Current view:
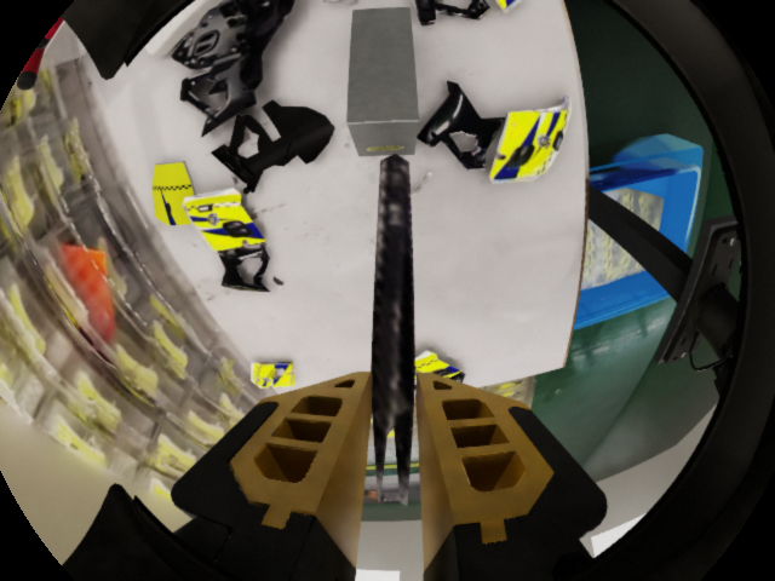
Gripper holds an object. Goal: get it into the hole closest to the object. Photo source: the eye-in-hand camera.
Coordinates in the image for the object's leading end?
(393, 154)
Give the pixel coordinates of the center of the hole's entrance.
(385, 148)
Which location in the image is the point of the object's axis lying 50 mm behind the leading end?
(394, 276)
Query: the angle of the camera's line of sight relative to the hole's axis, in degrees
66°
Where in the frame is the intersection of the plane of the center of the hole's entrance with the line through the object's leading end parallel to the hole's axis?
(393, 145)
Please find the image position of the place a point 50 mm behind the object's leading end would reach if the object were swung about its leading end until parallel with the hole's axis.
(396, 279)
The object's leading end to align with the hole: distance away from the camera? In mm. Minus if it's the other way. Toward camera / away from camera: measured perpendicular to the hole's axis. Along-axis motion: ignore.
2.6
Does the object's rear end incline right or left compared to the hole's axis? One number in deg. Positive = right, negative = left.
-1
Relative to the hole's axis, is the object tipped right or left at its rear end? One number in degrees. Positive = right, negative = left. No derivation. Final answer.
-1
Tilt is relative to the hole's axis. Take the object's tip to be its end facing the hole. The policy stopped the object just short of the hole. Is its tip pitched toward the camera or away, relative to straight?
Its tip is pitched away from the camera.
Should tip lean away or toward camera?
toward
